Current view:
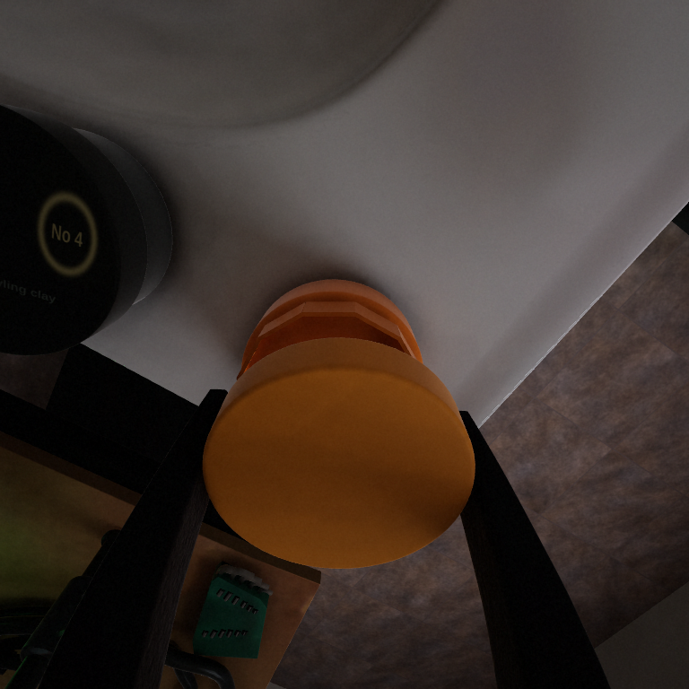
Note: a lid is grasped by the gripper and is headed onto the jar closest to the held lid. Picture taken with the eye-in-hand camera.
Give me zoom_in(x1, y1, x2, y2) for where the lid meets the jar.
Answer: zoom_in(120, 240, 510, 630)
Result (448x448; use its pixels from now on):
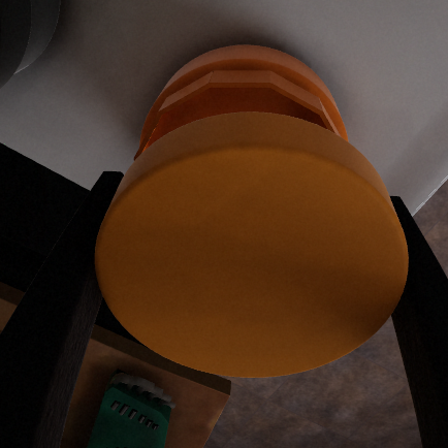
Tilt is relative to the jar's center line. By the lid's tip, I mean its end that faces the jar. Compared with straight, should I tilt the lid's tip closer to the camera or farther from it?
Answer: Farther from the camera.
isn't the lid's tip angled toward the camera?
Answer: yes
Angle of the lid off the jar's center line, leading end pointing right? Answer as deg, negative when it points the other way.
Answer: -1
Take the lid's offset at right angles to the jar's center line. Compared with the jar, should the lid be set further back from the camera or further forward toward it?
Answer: Further forward
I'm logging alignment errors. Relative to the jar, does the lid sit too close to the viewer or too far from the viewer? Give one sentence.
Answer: It sits too far from the viewer.
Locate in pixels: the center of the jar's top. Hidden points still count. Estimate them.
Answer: x=241, y=184
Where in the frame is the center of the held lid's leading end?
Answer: x=252, y=234
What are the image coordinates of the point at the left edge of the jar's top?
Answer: x=132, y=175
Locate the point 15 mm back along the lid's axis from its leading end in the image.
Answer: x=251, y=276
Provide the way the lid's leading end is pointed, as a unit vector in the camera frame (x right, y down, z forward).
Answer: [0.01, -0.46, 0.89]
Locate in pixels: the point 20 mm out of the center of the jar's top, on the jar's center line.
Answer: x=237, y=221
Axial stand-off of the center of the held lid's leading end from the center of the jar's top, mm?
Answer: 21.4 mm
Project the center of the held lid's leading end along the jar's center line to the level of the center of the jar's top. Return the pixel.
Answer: x=254, y=192
